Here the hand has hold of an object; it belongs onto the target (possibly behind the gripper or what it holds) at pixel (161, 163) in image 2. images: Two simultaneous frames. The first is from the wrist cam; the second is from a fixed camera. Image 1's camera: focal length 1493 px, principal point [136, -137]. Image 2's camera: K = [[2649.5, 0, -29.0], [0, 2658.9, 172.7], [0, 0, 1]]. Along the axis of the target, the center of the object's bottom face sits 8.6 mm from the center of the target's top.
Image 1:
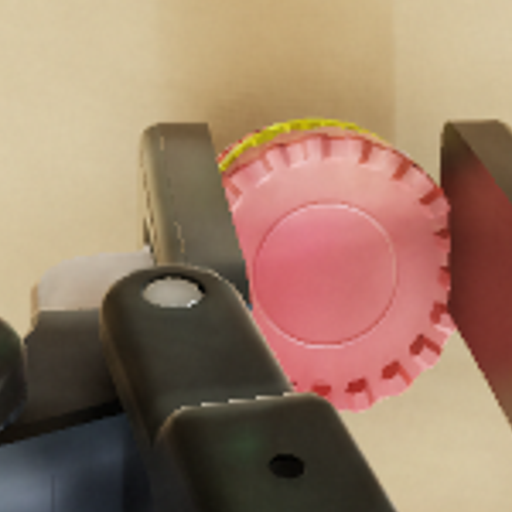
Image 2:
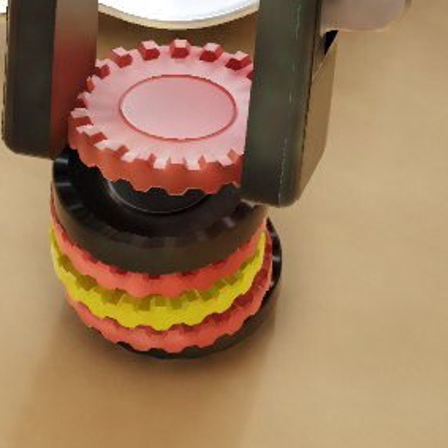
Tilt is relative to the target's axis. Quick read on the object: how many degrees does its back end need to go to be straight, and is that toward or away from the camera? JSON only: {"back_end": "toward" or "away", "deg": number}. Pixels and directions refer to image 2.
{"back_end": "toward", "deg": 14}
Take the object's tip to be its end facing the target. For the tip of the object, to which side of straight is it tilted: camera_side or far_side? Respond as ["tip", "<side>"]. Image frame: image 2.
["tip", "camera_side"]
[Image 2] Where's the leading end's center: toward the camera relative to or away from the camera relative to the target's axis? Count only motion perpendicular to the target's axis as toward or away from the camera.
Toward
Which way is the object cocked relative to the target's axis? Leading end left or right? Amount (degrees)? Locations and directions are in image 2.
Left, 3 degrees
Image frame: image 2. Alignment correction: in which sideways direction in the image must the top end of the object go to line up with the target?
Left
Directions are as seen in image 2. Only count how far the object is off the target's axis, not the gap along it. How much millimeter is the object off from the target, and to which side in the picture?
2.5 mm to the right
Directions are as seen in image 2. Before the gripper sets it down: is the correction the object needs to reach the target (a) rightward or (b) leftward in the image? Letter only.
b
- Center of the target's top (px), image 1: [331, 262]
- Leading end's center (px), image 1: [320, 262]
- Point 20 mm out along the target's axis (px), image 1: [363, 274]
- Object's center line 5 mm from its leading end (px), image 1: [328, 277]
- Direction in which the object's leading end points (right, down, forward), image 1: [-0.06, -0.06, 1.00]
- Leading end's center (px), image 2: [177, 130]
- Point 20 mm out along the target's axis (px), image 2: [157, 69]
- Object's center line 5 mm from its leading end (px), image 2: [178, 101]
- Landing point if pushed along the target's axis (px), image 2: [178, 169]
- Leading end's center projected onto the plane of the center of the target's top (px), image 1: [308, 257]
